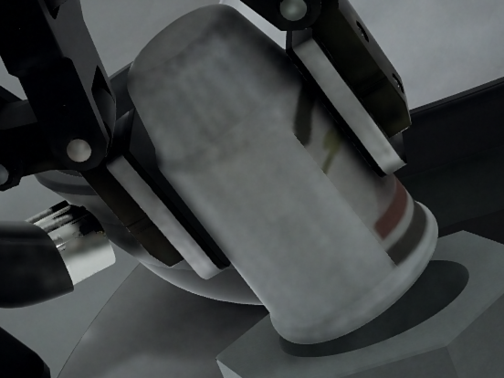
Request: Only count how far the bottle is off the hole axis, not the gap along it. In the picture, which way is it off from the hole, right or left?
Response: left
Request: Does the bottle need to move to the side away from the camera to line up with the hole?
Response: No
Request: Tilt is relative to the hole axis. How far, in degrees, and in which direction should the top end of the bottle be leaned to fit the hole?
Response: 14° to the right
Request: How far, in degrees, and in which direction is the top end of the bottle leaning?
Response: 14° to the left
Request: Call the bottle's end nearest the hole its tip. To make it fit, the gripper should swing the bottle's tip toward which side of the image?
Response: Left
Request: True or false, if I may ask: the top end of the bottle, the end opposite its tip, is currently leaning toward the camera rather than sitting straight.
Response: True
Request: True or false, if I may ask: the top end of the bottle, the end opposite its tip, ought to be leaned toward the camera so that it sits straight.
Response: False
